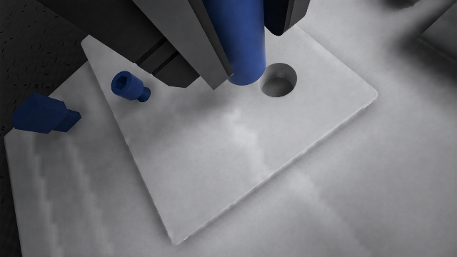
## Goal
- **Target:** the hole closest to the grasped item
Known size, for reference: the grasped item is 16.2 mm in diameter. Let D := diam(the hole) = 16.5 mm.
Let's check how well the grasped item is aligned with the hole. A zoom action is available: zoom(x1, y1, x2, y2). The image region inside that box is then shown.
zoom(180, 0, 330, 150)
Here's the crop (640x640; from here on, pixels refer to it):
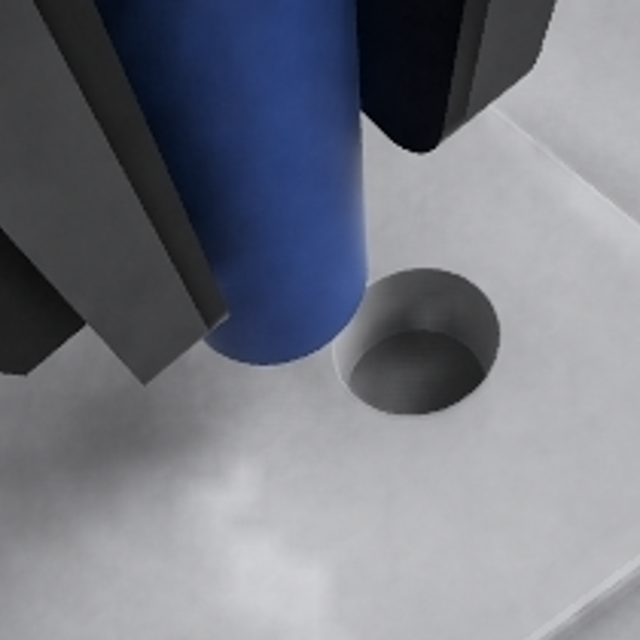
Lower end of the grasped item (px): x=273, y=280
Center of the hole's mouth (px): x=413, y=339
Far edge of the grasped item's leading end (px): x=261, y=198
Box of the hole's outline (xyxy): [334, 268, 498, 414]
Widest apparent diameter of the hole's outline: 166 px
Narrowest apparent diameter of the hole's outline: 142 px
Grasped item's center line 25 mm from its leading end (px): x=205, y=41
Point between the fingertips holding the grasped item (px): x=210, y=59
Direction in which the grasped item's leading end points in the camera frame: [0.24, 0.17, 0.96]
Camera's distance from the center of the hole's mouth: 8.4 cm
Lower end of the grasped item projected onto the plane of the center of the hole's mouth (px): x=304, y=371
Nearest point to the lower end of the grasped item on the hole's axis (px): x=412, y=236
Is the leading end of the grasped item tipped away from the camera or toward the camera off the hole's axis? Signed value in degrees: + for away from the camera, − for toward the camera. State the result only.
+3
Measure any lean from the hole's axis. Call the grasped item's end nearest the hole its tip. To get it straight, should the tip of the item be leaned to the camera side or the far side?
Lean it 3° to the camera side.
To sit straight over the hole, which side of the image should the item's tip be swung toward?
Right
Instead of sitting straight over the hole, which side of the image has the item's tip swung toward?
Left
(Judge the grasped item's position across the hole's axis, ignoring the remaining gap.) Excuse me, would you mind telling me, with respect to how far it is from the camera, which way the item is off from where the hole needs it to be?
Too near the camera
